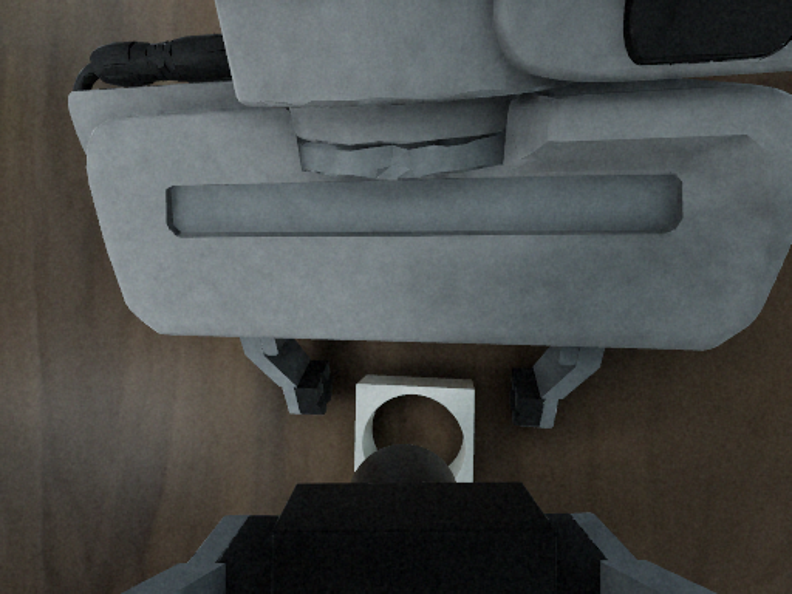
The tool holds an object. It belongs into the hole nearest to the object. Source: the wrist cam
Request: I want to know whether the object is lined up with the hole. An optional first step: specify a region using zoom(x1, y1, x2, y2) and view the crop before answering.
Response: zoom(230, 274, 550, 594)
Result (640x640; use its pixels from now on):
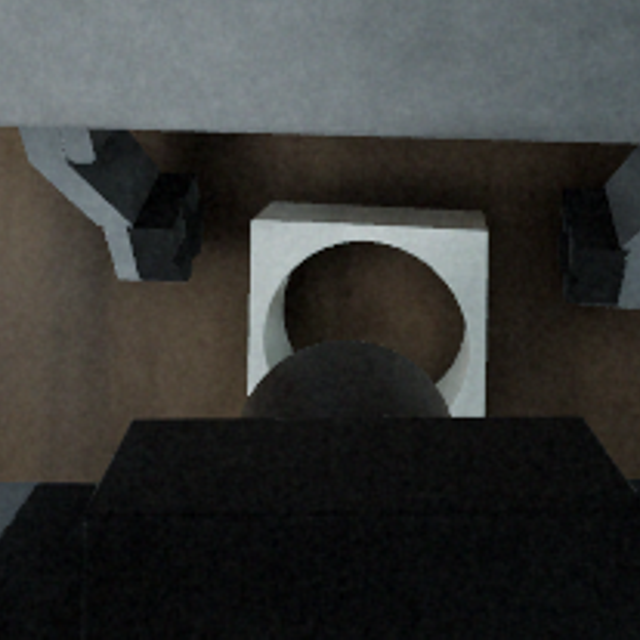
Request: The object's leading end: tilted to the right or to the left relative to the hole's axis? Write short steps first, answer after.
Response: Leading end at [345, 450]
30 mm back along its center line: [351, 570]
If it were straight, that would be at [316, 568]
The difference has a component of 34.6 px to the right
At about 8.17 px/mm, that's 34.6 / 8.17 = 4.2 mm
Its tail end leans asin(4.2 / 30) = 8° that way, so its leading end points to the left
=> Left
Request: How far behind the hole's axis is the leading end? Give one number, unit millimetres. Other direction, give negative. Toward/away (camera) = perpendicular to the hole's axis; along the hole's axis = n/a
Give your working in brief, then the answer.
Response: Leading end at [345, 450], hole at [364, 344]
Gap along the axis ≈ 30.5 mm
Pushed straight in, it lands at [363, 374]
Its miss has a component of 29.6 px away from the viewer
Scale that way ≈ 4.97 px/mm
Offset = 29.6 / 4.97 = 6.0 mm
=> +6.0
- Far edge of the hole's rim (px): [340, 442]
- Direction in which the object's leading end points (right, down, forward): [-0.01, 0.00, 1.00]
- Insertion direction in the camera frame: [0.14, 0.01, 0.99]
